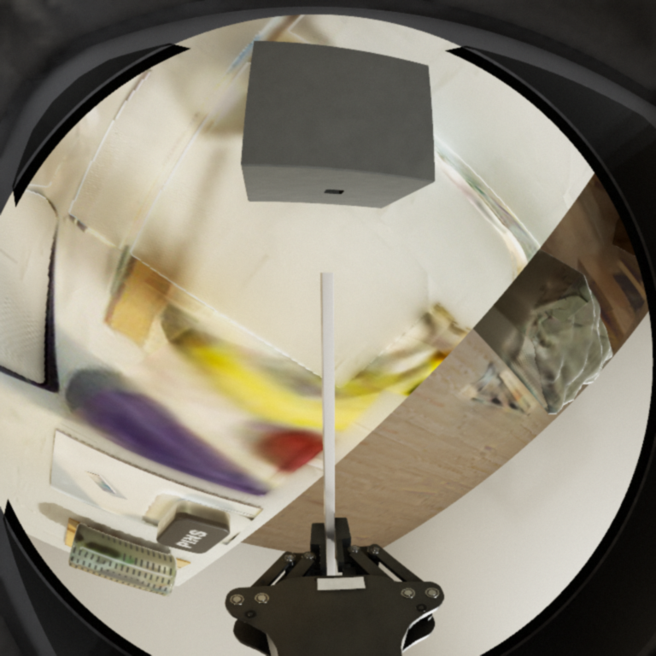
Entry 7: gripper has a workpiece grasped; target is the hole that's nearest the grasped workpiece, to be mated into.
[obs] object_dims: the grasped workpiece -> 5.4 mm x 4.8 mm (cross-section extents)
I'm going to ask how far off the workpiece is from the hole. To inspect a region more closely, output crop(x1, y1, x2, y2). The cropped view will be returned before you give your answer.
crop(230, 170, 450, 390)
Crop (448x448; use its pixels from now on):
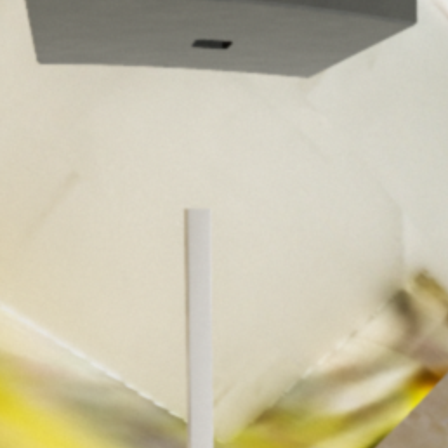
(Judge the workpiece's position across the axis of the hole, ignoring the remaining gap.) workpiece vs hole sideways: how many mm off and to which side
2 mm, left
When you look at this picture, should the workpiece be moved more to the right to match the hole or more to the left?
right
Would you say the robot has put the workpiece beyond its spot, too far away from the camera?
Yes
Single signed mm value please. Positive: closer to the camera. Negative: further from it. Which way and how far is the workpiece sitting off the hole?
-7
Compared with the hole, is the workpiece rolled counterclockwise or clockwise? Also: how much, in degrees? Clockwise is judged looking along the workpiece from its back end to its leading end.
Hard to tell from this view: somewhere between 16.0° clockwise and 16.0° counterclockwise. A closer look or another angle would help.
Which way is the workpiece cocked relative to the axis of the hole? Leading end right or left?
Left
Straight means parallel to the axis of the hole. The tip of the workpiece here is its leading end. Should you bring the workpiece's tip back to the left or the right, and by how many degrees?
The right, 2.0°
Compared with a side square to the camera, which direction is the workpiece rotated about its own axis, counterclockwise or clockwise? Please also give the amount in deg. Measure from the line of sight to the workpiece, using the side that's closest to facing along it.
Can't tell exactly from this view: somewhere between 12.0° clockwise and 20.0° counterclockwise. I'd look again from closer, or from another side.
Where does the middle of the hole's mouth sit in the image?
(211, 44)
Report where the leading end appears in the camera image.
(197, 208)
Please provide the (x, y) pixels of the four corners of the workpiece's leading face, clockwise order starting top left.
(183, 208), (186, 208), (211, 208), (208, 208)
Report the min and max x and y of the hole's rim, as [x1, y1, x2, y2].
[190, 38, 234, 49]
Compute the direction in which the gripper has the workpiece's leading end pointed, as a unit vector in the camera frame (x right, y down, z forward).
[-0.01, -0.99, -0.16]
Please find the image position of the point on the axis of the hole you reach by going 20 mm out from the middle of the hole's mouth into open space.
(209, 139)
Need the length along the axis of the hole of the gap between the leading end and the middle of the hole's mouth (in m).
0.034
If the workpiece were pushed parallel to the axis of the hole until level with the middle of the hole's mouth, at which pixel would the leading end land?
(201, 52)
